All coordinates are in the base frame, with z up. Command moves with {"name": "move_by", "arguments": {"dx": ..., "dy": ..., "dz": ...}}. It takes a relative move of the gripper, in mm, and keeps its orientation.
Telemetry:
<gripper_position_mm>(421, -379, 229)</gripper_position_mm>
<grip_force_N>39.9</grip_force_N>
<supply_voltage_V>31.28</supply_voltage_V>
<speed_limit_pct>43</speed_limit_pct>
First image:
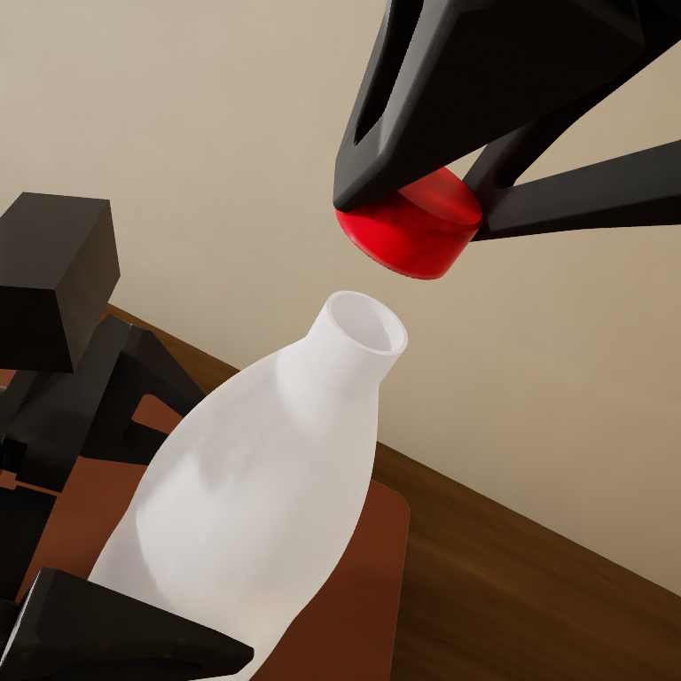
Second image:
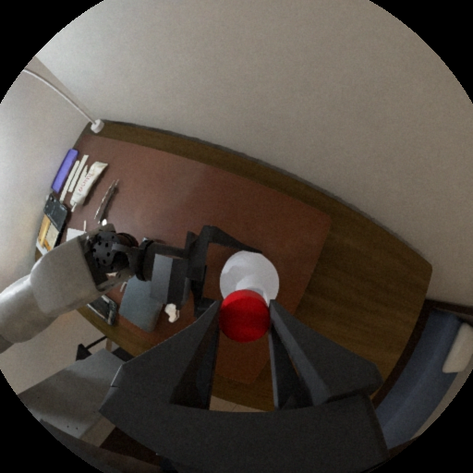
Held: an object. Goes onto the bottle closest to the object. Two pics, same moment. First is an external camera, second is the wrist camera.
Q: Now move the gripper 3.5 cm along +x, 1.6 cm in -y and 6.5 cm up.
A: {"name": "move_by", "arguments": {"dx": 35, "dy": -16, "dz": 65}}
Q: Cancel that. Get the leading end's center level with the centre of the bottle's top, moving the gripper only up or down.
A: {"name": "move_by", "arguments": {"dx": 0, "dy": 0, "dz": -26}}
